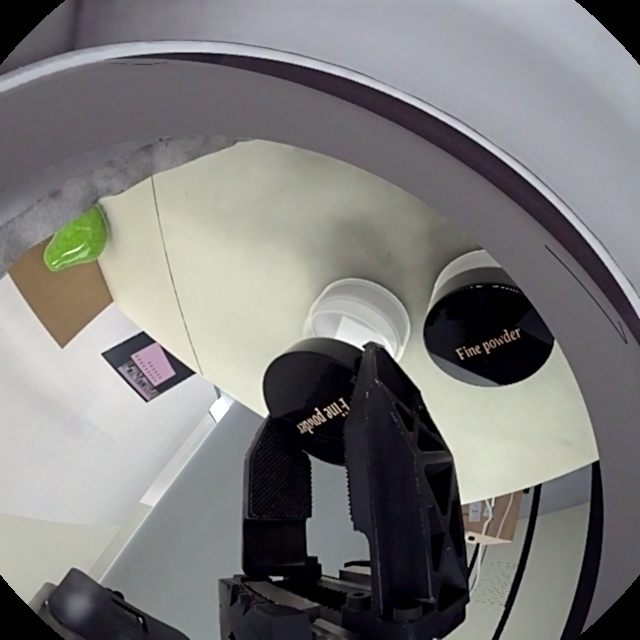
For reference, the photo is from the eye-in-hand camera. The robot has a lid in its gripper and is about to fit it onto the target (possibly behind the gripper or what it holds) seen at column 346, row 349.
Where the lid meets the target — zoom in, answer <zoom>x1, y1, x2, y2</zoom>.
<zoom>240, 220, 550, 530</zoom>
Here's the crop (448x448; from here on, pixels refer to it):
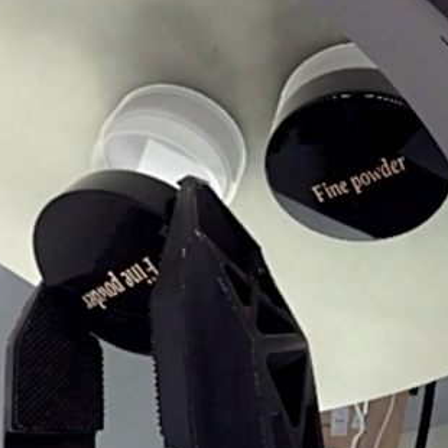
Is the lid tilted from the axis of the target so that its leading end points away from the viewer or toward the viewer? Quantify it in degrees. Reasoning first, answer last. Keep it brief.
If it were straight, the lid would be seen about 63° from end-on
It's seen about 47° from end-on
Its back end leans 63 - 47 = 16° toward the viewer, so its leading end points away from the viewer
So: away, 16°
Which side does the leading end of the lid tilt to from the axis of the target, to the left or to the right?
right
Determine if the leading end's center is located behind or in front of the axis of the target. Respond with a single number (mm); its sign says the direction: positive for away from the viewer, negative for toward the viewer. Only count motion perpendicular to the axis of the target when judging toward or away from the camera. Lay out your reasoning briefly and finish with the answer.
Leading end at (138, 258), target at (153, 186)
Gap along the axis ≈ 33.0 mm
Pushed straight on, it lands at (183, 173)
Its miss has a component of 26.4 px toward the viewer
Scale that way ≈ 1.95 px/mm
Offset = 26.4 / 1.95 = 13.5 mm
So: -13.5
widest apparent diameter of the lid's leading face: 198 px
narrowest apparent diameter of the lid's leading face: 139 px
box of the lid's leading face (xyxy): [56, 168, 236, 330]
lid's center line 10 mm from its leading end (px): (119, 282)
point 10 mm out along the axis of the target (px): (141, 208)
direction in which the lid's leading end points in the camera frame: [0.48, -0.37, 0.79]
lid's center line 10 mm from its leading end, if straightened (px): (120, 289)
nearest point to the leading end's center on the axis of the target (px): (107, 265)
